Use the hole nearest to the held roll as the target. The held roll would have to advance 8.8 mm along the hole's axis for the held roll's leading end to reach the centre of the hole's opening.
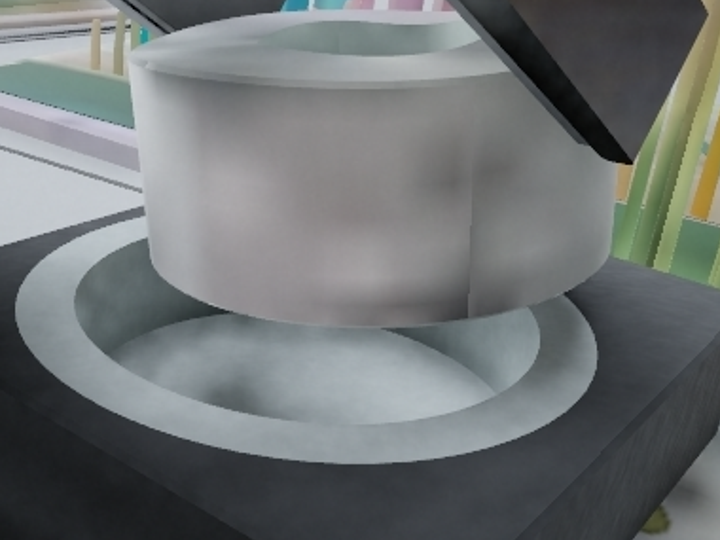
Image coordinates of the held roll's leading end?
[375, 237]
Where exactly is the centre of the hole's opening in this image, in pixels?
[308, 301]
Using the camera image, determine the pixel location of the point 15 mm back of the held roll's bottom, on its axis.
[374, 136]
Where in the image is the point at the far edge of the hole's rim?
[322, 224]
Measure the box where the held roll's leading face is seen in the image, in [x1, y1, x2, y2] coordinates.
[150, 177, 610, 330]
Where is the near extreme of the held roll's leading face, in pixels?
[372, 330]
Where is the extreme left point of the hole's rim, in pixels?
[82, 275]
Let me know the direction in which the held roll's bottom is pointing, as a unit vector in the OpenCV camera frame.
[0.05, 0.91, 0.40]
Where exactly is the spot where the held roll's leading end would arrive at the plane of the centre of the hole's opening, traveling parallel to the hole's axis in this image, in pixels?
[368, 291]
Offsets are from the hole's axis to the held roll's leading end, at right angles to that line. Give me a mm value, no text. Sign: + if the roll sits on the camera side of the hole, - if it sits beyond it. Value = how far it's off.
-6
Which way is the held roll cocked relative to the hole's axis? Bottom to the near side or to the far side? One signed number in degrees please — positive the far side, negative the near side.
-1
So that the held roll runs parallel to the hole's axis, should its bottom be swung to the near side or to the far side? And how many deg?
Far side, 1 degree
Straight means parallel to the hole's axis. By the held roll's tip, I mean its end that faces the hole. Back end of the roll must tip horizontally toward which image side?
Right
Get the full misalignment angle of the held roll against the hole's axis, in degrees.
8 degrees
